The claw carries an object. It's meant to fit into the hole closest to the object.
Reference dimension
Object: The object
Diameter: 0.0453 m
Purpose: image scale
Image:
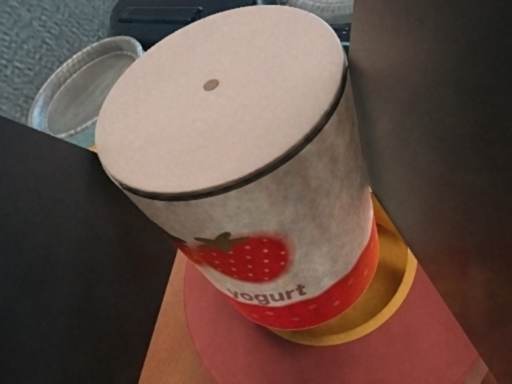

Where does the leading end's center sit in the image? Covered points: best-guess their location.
(295, 250)
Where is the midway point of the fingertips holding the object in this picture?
(254, 171)
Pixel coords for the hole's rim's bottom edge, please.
(329, 335)
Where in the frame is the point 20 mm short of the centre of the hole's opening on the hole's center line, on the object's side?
(300, 219)
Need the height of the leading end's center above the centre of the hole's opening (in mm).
8 mm
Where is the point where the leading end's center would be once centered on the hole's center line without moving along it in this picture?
(313, 240)
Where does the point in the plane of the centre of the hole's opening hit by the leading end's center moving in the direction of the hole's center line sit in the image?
(304, 261)
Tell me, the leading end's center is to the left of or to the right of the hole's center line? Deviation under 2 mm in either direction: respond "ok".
left
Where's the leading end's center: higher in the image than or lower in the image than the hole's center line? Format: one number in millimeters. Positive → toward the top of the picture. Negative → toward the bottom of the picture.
-2
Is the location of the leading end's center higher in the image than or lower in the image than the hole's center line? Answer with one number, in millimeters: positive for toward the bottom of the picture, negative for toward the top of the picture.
2
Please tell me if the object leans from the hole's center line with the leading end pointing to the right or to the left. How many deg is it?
left, 5 degrees
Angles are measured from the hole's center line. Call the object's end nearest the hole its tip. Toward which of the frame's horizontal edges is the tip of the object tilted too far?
Toward the bottom edge
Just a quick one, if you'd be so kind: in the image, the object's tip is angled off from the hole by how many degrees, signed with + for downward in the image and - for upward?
+2°
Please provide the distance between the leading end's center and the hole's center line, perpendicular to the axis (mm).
6 mm
